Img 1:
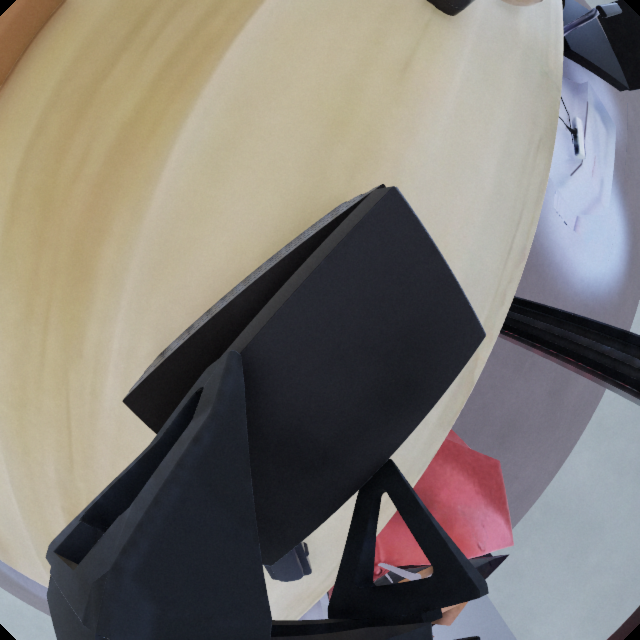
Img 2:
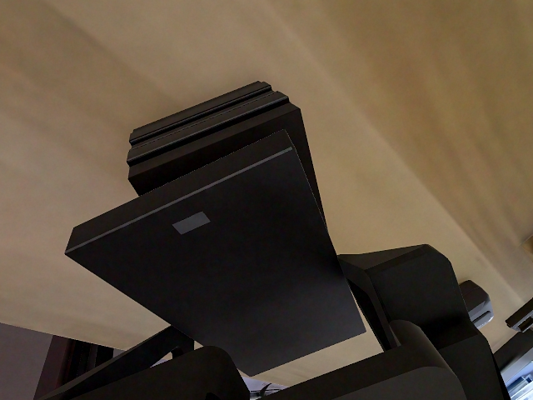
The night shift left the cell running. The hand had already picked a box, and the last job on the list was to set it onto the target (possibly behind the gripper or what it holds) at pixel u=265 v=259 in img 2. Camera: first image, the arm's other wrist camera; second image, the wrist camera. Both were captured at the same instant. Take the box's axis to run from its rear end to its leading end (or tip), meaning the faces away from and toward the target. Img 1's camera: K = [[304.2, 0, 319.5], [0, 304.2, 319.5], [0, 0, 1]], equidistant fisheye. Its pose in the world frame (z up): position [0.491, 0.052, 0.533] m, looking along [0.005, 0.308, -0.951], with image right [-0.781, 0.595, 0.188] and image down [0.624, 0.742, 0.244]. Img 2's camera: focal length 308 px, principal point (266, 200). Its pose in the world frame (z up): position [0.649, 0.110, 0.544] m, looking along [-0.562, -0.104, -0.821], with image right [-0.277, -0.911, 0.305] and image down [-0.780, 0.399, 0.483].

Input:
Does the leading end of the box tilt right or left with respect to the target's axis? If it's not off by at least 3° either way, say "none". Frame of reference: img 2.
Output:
Right
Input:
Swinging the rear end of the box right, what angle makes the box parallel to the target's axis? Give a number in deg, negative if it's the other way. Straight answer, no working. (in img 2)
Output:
8
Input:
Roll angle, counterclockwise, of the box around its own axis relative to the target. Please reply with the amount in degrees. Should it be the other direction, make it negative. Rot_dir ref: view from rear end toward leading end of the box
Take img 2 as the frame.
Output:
8
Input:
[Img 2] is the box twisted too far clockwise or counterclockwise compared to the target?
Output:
counterclockwise
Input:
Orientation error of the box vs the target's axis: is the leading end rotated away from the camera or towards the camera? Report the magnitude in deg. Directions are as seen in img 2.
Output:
9° towards
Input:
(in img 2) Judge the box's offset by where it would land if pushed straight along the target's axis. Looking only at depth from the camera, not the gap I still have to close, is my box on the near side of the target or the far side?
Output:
It's on the near side.
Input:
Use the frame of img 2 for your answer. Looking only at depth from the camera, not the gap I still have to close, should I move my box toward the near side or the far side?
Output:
Toward the far side.
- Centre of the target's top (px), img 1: (300, 368)
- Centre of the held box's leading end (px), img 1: (307, 414)
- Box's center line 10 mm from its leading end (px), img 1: (316, 427)
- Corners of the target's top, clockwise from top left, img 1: (120, 401), (384, 181), (469, 326), (240, 500)
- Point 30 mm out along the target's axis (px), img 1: (310, 399)
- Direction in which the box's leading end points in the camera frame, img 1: [-0.38, -0.25, 0.89]
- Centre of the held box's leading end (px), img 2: (258, 283)
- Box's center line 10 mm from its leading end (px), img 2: (262, 299)
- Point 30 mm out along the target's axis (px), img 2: (281, 294)
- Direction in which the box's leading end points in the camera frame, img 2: [-0.21, -0.64, 0.73]
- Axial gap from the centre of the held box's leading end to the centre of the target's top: 22 mm
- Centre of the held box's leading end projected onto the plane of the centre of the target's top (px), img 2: (248, 257)
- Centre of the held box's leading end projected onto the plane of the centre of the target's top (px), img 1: (300, 390)
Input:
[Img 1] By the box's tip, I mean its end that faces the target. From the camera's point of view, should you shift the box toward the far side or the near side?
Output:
The near side
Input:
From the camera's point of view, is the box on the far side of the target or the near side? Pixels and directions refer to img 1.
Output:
The far side
